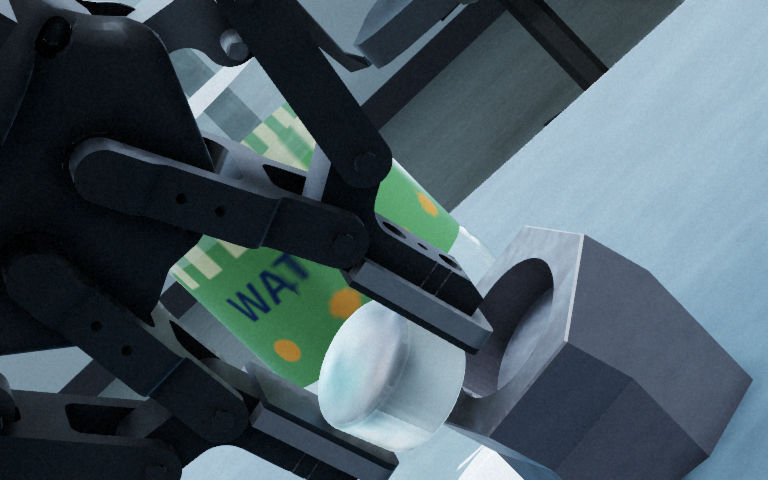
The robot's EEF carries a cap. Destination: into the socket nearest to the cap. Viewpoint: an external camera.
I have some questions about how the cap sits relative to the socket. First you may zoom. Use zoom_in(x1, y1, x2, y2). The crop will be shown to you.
zoom_in(320, 160, 640, 480)
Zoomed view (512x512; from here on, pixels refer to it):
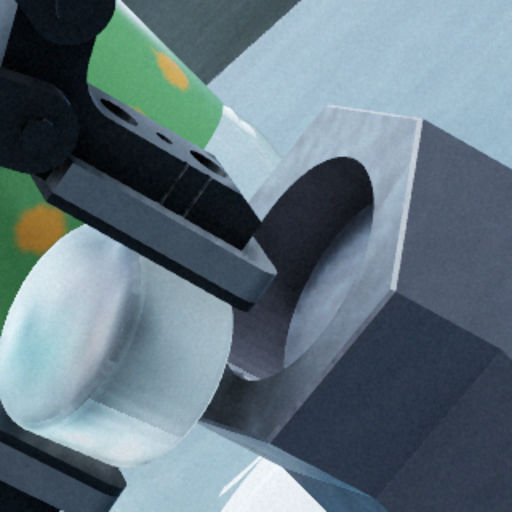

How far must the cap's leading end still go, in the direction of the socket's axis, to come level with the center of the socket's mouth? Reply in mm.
12.1 mm

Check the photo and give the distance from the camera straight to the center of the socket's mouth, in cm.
59.9 cm

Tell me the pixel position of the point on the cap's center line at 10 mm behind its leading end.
(110, 340)

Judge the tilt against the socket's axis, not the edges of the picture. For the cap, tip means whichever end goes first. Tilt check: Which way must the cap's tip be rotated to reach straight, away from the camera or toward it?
The tip must be rotated 8° toward the camera.

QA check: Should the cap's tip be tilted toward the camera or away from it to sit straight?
The tip should be tilted 8° toward the camera.

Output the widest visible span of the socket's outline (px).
247 px

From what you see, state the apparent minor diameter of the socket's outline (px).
110 px

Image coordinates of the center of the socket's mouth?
(296, 267)

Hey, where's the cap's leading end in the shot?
(164, 366)

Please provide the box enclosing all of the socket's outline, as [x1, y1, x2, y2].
[222, 157, 374, 380]

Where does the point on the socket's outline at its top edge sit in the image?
(355, 157)

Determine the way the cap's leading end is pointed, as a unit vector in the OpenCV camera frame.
[0.76, 0.39, 0.51]

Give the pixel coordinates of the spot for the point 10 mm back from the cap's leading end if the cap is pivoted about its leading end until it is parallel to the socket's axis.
(107, 337)

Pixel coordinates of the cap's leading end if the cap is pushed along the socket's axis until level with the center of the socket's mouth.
(231, 401)

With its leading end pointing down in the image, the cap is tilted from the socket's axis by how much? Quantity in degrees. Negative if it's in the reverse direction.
-1

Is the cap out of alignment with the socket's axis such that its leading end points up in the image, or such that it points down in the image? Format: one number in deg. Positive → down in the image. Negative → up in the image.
-1

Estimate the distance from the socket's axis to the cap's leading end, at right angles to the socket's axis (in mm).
21.6 mm
